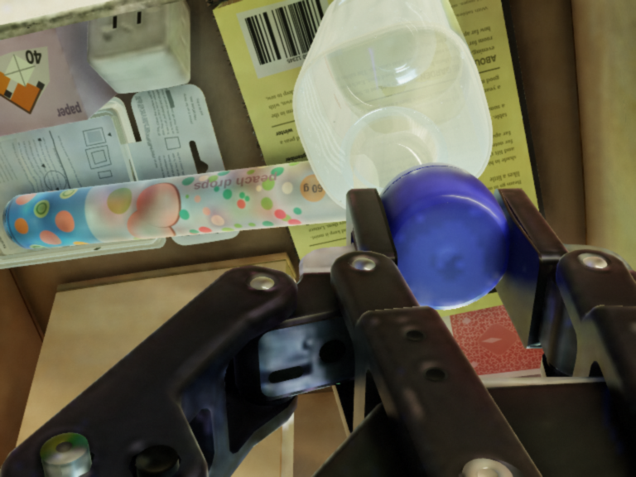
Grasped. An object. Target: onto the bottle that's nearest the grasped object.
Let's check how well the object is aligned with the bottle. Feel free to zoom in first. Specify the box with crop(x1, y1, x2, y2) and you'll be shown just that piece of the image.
crop(260, 20, 550, 310)
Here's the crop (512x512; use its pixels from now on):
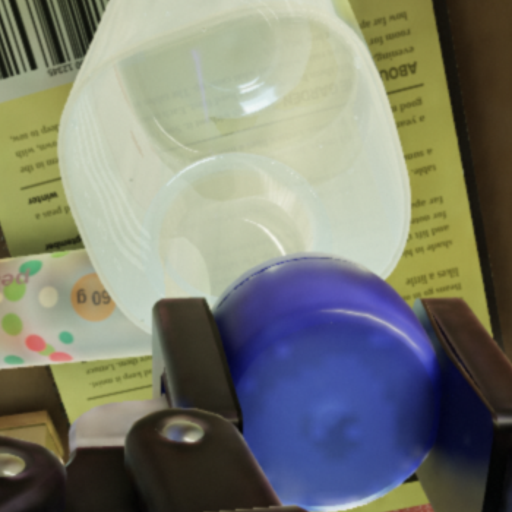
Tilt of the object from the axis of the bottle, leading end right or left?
Left
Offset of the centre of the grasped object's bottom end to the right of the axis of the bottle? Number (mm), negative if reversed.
+9
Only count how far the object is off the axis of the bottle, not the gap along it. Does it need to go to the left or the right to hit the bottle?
left
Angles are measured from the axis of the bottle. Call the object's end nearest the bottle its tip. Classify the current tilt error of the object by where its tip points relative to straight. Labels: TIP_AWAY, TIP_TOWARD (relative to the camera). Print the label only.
TIP_AWAY
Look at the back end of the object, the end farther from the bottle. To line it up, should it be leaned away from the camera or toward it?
Away
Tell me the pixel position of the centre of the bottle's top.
(235, 289)
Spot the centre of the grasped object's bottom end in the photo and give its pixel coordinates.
(300, 346)
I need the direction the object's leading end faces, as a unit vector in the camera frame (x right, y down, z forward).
[-0.03, -0.43, 0.90]
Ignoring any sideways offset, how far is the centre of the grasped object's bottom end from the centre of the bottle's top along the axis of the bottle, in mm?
28 mm
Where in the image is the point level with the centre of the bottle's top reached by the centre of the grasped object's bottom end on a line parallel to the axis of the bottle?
(292, 267)
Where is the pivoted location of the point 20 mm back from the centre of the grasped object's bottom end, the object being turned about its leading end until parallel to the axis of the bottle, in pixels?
(308, 417)
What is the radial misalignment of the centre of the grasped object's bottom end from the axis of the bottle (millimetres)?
10 mm
